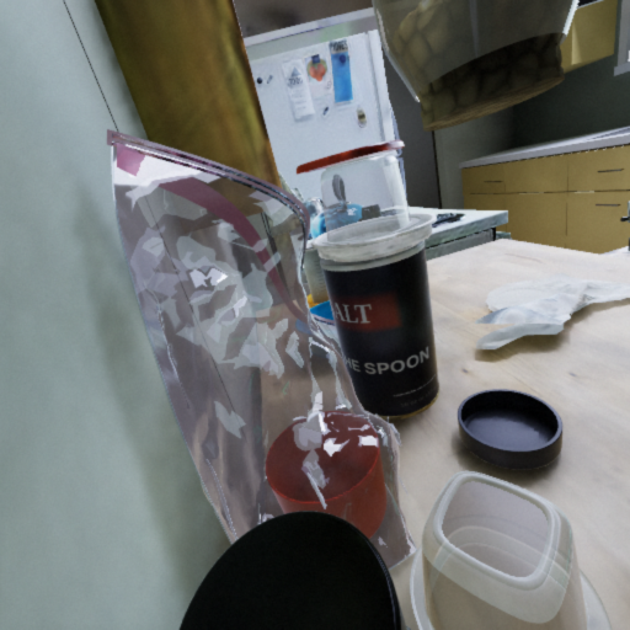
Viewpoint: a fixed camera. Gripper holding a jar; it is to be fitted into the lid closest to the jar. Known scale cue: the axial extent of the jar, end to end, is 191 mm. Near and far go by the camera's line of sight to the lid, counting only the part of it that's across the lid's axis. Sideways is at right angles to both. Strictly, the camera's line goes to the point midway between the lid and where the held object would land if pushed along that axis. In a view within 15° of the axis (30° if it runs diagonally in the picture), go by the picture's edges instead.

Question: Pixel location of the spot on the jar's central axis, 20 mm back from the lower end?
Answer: (481, 58)
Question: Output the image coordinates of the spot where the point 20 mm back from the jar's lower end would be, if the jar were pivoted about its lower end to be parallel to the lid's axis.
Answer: (484, 56)
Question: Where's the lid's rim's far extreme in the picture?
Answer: (505, 390)
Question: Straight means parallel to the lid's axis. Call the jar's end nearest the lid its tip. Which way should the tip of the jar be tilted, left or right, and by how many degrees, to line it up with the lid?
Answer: Left, 4 degrees
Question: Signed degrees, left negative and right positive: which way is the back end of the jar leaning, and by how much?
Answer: -4°
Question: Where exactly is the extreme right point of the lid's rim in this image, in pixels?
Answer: (558, 421)
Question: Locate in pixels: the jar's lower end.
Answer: (487, 108)
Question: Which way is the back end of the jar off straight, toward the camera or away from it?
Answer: Away from the camera, by 4°.
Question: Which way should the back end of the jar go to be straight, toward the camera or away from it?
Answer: Toward the camera, by 4°.
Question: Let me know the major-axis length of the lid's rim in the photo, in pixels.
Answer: 98
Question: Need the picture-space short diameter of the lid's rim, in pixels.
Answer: 56
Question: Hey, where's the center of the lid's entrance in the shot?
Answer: (506, 416)
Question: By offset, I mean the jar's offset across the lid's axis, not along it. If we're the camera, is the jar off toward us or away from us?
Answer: toward us
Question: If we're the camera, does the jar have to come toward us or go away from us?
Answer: away from us
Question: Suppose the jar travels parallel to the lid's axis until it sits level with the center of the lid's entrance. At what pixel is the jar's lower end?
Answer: (503, 435)
